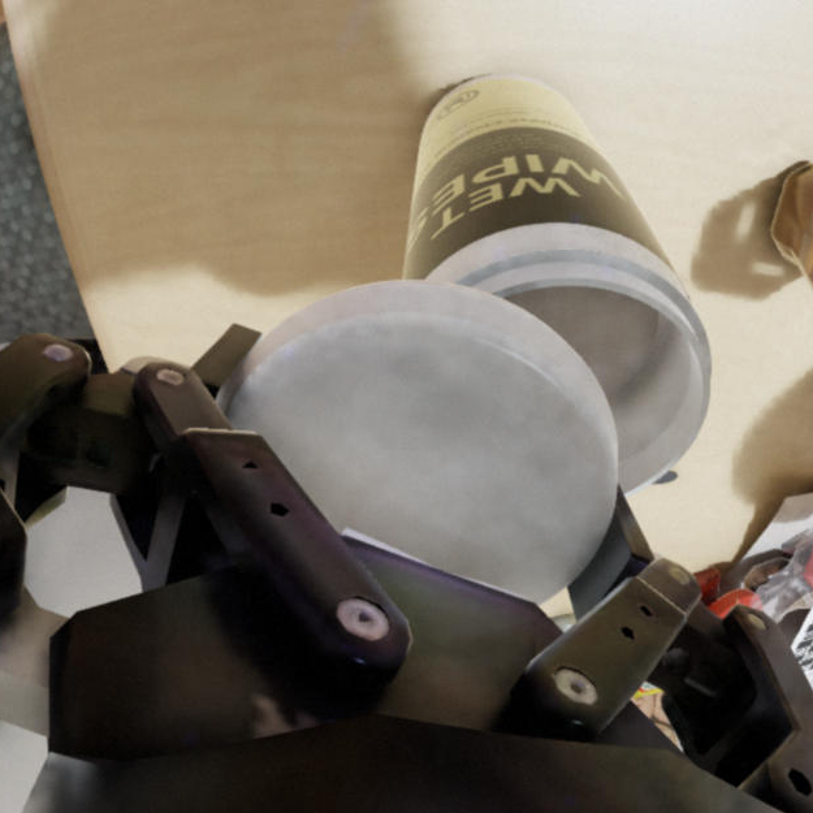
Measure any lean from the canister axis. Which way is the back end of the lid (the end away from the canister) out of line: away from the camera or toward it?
Toward it
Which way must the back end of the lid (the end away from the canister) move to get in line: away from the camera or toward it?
Away from the camera
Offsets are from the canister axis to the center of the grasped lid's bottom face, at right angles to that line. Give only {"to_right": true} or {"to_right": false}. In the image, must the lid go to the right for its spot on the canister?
{"to_right": true}
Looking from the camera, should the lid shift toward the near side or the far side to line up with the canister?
Far side
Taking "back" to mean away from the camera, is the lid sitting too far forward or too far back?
too far forward
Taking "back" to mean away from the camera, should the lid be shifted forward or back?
back
